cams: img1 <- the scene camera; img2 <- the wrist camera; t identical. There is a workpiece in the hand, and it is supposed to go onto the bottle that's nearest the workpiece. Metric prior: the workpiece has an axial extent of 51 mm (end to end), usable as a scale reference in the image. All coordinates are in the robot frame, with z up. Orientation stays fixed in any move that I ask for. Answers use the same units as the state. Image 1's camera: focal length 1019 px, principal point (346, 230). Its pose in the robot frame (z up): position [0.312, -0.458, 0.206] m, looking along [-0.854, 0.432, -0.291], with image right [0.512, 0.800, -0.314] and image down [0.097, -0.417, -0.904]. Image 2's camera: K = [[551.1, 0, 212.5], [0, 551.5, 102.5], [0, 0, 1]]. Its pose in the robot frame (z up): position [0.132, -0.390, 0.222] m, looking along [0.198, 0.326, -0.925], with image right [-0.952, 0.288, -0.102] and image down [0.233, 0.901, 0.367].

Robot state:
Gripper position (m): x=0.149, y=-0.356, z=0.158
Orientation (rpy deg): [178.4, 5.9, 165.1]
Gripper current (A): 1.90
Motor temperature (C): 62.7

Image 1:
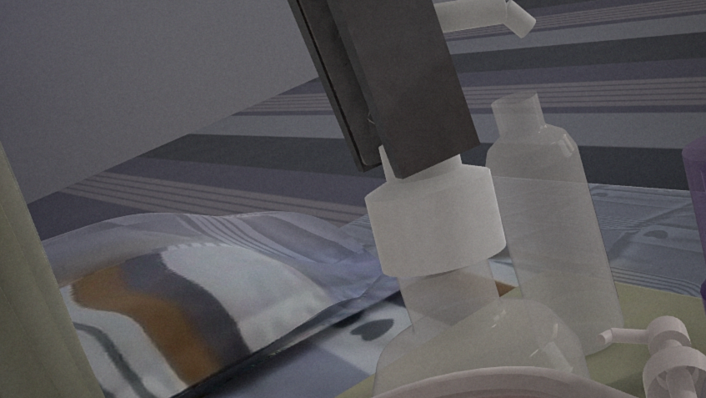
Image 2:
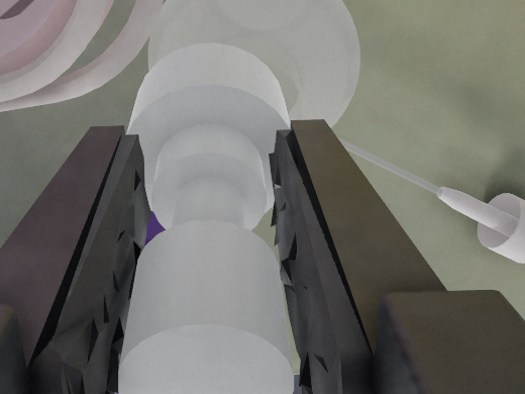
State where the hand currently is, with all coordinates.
x=0.149, y=-0.356, z=0.158

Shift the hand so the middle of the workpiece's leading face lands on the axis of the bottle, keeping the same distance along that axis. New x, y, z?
x=0.143, y=-0.354, z=0.158

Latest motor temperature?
62.7 C

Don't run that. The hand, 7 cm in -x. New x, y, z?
x=0.079, y=-0.356, z=0.158
